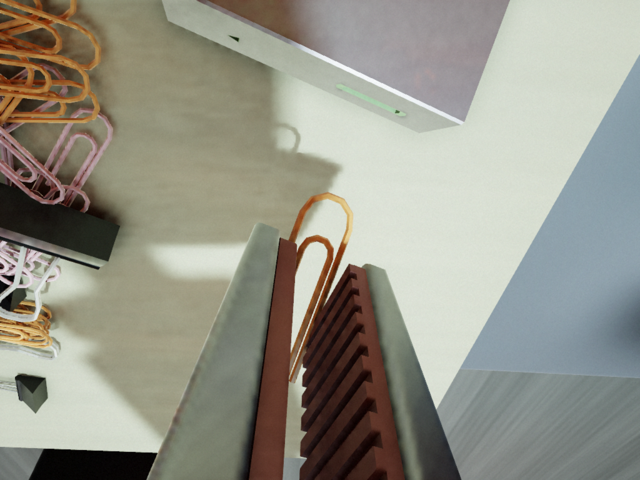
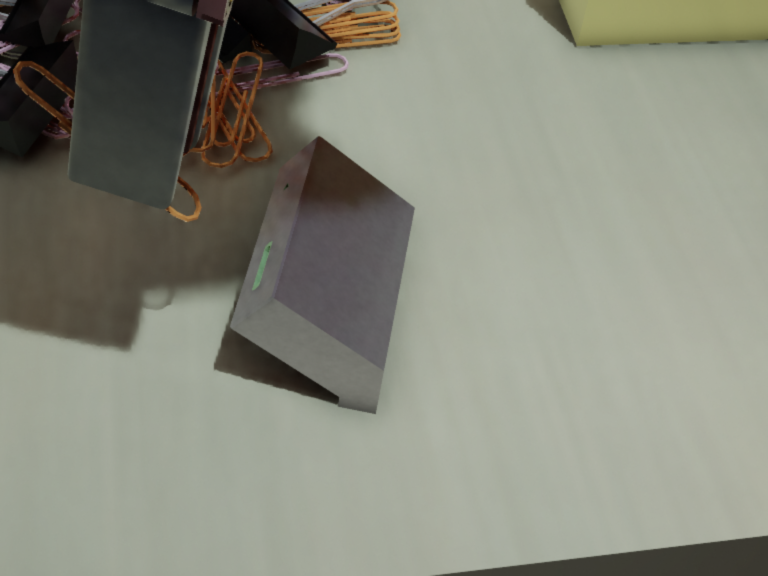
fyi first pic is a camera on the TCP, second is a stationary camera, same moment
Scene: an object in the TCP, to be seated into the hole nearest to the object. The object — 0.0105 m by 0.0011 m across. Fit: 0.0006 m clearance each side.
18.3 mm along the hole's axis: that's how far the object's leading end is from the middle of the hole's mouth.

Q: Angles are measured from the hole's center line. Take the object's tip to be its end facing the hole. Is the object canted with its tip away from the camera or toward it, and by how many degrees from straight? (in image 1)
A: Tip away from the camera, 4°
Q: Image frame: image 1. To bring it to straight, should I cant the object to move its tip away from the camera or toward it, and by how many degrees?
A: Tip toward the camera, 4°
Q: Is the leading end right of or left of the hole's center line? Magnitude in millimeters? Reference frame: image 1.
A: 0.3 mm left
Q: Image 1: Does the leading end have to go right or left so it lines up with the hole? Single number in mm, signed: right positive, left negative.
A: 0.3
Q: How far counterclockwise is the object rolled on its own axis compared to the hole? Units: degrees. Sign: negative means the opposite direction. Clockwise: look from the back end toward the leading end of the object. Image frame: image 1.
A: 4
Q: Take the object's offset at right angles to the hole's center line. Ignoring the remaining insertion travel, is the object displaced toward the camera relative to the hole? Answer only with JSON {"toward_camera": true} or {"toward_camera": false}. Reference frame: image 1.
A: {"toward_camera": true}
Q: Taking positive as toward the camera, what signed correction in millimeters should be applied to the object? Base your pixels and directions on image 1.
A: -1.6 mm
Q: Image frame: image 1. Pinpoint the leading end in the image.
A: (336, 195)
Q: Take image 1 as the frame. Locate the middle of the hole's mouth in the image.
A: (371, 100)
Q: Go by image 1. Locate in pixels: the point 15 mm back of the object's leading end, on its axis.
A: (306, 272)
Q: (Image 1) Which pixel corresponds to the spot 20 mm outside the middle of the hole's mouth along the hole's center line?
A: (334, 204)
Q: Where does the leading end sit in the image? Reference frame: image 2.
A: (199, 214)
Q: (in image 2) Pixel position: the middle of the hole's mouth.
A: (262, 265)
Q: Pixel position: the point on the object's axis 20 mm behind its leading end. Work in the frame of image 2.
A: (124, 155)
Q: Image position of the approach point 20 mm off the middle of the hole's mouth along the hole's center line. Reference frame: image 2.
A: (188, 215)
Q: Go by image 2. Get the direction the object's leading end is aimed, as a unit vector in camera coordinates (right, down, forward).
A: [0.69, 0.58, 0.43]
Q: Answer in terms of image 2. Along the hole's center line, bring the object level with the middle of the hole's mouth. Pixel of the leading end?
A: (266, 260)
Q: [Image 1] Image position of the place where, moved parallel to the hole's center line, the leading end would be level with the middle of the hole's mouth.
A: (371, 97)
